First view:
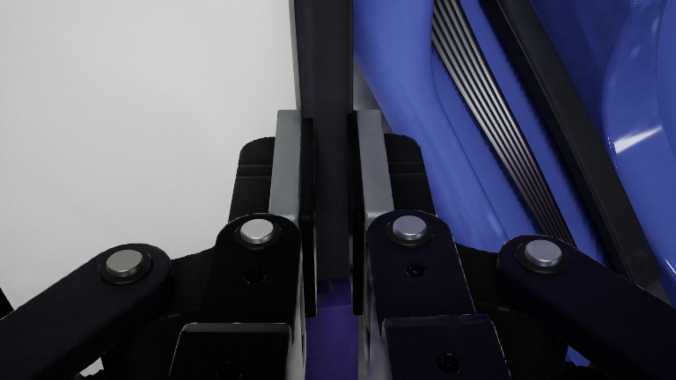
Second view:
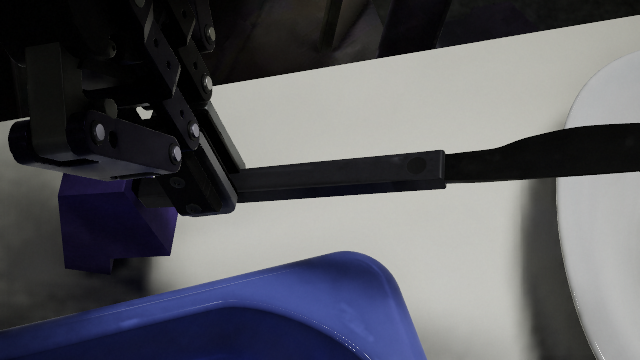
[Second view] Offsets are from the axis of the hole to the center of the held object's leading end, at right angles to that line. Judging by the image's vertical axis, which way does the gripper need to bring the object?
Up
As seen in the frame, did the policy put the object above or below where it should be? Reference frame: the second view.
Below
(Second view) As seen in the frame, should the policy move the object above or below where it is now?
Above
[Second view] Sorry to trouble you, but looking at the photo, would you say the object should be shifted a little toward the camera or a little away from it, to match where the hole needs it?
away
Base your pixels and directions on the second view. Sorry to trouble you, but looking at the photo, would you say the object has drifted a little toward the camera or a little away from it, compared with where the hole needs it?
toward
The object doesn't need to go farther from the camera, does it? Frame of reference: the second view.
Yes, it does.
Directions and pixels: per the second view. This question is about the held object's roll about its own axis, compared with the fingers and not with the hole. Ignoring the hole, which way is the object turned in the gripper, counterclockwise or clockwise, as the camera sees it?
It's turned counterclockwise in the gripper.
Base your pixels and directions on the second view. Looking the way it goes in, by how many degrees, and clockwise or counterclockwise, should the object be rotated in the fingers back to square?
It should be rotated 10.9° clockwise back to square.
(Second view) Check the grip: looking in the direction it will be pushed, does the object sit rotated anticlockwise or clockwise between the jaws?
It sits rotated anticlockwise between the jaws.
